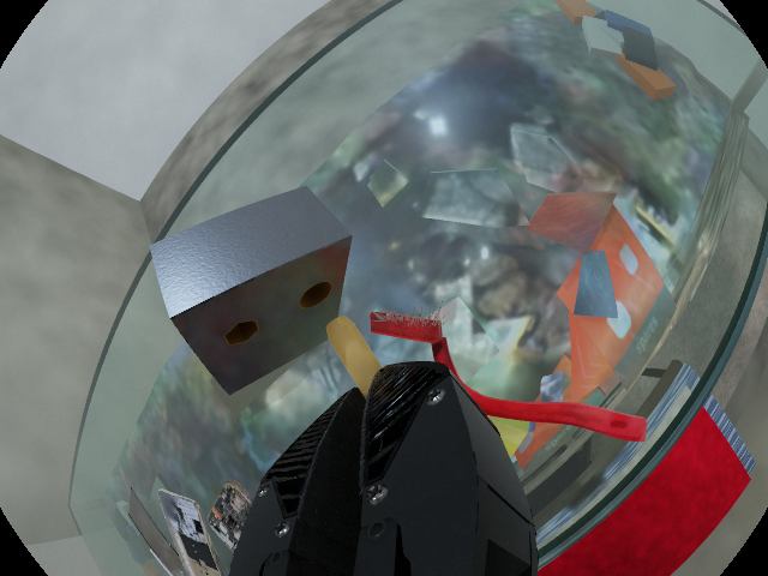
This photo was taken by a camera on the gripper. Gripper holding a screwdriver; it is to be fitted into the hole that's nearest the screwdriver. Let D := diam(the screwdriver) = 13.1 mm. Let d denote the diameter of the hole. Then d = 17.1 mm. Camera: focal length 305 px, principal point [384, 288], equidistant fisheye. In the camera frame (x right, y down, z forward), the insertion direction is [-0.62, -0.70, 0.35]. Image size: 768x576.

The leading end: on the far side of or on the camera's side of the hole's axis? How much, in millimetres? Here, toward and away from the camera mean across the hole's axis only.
0 mm
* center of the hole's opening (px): [316, 295]
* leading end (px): [335, 322]
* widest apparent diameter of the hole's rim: 37 px
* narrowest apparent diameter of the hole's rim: 17 px
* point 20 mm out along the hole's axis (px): [340, 327]
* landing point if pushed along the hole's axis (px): [315, 295]
